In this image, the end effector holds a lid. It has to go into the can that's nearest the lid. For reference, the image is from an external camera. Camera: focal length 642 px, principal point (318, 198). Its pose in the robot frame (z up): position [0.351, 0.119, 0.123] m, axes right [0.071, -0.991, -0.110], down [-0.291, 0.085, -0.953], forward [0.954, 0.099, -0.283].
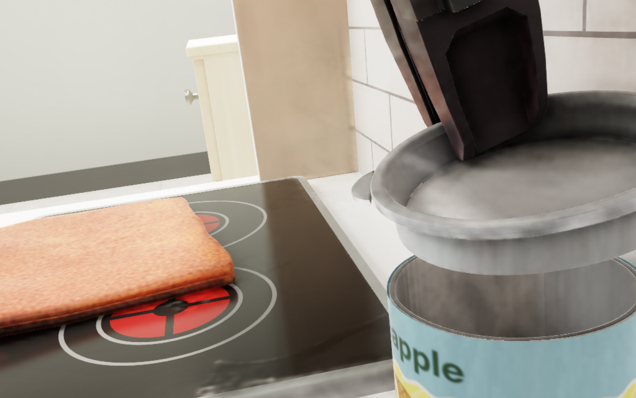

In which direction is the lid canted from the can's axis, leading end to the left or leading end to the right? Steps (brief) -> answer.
Leading end at (534, 199)
10 mm back along its center line: (527, 156)
If it were straight, that would be at (534, 153)
The difference has a component of 6.7 px to the left
At about 5.11 px/mm, that's 6.7 / 5.11 = 1.3 mm
Its back end leans asin(1.3 / 10) = 7° that way, so its leading end points to the right
Final answer: right
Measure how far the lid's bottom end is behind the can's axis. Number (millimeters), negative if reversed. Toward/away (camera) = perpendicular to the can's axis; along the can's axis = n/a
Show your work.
Leading end at (534, 199), can at (510, 280)
Gap along the axis ≈ 29.4 mm
Pushed straight in, it lands at (536, 324)
Its miss has a component of 43.1 px toward the viewer
Scale that way ≈ 1.85 px/mm
Offset = 43.1 / 1.85 = 23.3 mm
Final answer: -23.3
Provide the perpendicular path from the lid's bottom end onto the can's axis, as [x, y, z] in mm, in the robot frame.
[24.0, 0.7, 0.0]
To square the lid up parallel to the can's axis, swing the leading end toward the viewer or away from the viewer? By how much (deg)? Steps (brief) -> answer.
If it were straight, the lid would be seen about 72° from end-on
It's seen about 63° from end-on
Its back end leans 72 - 63 = 9° toward the viewer, so its leading end points away from the viewer
Final answer: toward, 9 degrees
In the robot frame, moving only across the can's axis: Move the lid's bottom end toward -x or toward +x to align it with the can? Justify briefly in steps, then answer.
Move to the right ≈ -5.8 mm, along [-0.21, -0.98, 0.00]
Move away from the viewer ≈ 23.3 mm, along [0.98, -0.21, 0.00]
x: -5.8 × -0.21 + 23.3 × 0.98 = 24.1 mm
Final answer: +x
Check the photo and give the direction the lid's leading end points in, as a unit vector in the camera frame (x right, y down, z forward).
[0.28, 0.88, 0.38]
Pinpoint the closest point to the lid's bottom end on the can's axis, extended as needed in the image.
(507, 171)
